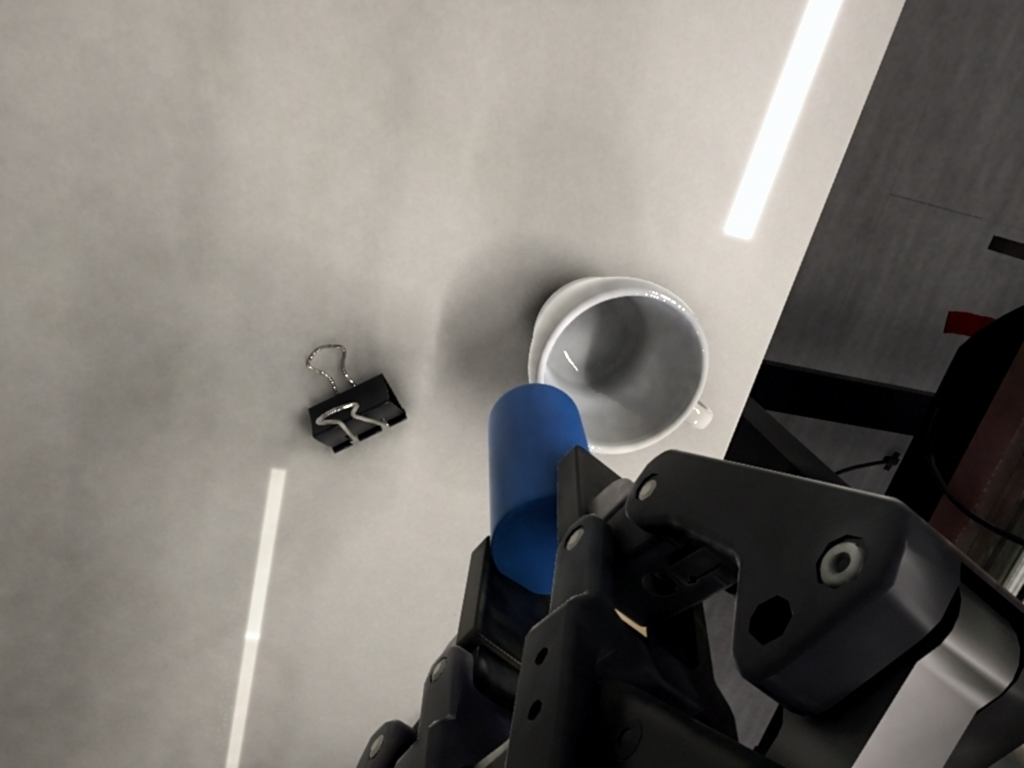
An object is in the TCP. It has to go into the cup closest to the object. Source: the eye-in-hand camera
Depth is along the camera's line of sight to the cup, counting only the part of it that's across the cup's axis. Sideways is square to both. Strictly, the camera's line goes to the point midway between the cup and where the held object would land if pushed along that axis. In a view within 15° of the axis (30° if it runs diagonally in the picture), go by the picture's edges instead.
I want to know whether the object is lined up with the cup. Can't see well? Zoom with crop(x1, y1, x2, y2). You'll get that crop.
crop(170, 140, 740, 710)
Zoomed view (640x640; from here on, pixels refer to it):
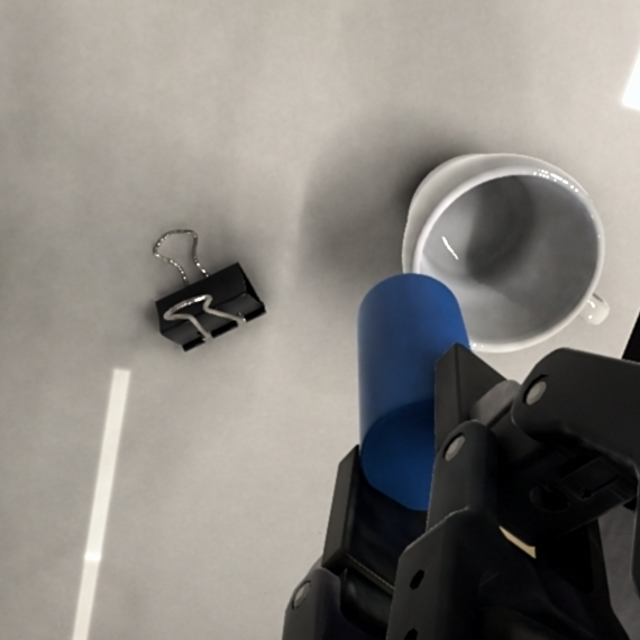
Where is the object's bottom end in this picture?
(408, 319)
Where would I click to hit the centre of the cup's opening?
(509, 264)
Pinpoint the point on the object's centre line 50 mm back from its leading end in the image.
(424, 426)
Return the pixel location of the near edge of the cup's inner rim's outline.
(467, 190)
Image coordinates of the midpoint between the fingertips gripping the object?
(433, 428)
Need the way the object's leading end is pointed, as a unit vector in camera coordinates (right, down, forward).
[-0.04, -0.43, 0.90]
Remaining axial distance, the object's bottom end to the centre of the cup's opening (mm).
18.2 mm
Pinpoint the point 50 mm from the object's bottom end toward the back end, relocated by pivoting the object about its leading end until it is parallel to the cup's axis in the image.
(453, 420)
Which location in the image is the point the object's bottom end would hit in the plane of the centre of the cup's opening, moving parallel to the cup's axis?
(396, 292)
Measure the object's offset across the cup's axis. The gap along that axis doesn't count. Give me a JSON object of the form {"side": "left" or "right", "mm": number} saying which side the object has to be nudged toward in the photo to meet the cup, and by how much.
{"side": "right", "mm": 33.2}
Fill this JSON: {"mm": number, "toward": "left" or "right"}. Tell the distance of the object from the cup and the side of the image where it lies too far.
{"mm": 33.2, "toward": "left"}
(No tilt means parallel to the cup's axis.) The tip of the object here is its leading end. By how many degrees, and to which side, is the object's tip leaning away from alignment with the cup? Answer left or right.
7 degrees, right
